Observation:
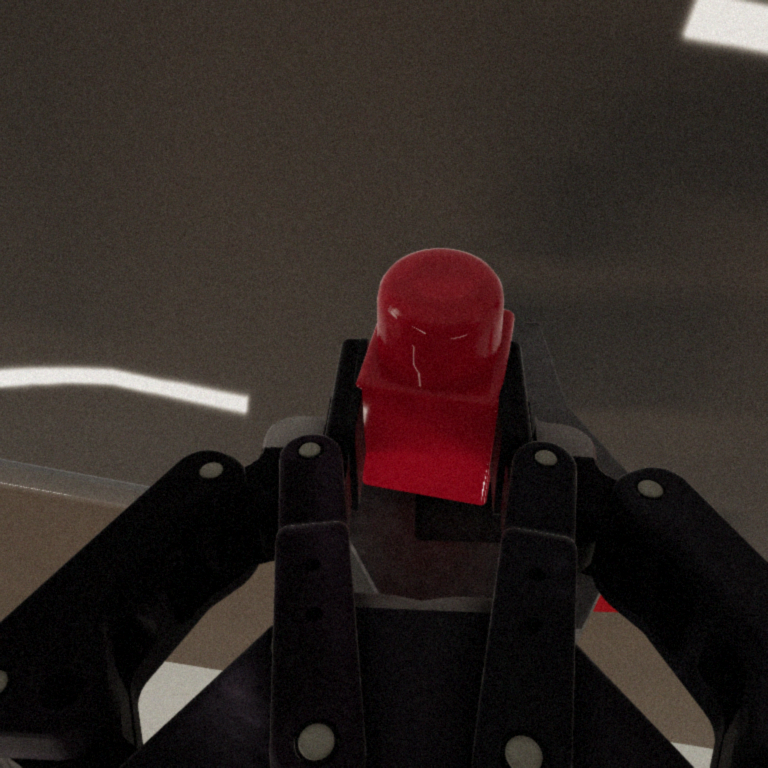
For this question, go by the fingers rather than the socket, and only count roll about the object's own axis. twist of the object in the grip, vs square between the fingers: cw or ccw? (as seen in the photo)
cw
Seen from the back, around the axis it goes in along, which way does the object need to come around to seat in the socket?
Counterclockwise
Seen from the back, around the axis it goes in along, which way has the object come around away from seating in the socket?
Clockwise
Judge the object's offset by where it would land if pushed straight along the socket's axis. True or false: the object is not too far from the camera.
False
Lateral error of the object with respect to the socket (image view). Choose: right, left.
Left
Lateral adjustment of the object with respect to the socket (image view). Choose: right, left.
Right
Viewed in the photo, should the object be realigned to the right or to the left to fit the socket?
Right
